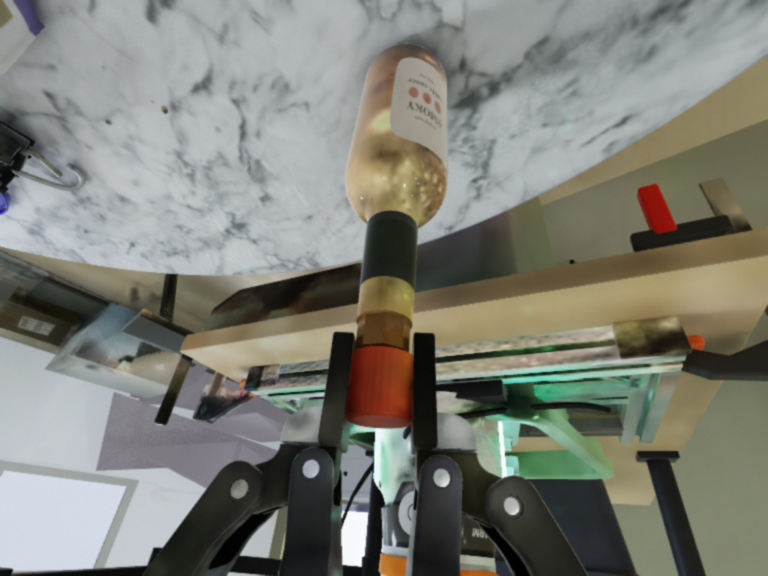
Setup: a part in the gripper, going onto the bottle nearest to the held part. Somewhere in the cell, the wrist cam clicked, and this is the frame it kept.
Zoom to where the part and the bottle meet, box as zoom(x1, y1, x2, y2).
zoom(350, 330, 470, 450)
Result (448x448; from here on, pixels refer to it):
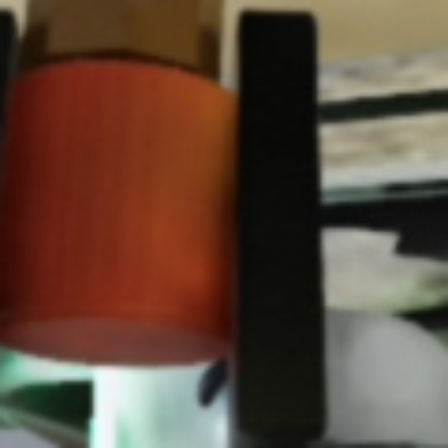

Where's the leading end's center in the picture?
x=127, y=107

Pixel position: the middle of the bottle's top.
x=119, y=90

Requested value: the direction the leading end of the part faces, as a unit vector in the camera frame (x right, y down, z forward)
[0.07, -0.85, 0.53]

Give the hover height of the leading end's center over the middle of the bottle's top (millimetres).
1

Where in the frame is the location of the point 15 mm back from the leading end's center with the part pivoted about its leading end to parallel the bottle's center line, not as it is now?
x=114, y=267

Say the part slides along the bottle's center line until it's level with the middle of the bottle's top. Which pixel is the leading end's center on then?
x=127, y=100

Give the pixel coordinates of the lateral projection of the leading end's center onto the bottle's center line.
x=118, y=97

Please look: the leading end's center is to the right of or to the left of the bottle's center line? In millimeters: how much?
1 mm right

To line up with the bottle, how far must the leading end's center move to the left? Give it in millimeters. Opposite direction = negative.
1

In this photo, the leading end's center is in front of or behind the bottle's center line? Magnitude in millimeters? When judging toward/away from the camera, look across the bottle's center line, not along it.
2 mm behind

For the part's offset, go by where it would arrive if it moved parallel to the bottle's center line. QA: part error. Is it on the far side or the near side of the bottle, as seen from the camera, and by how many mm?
Far side, 2 mm

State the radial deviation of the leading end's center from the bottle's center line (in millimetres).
2
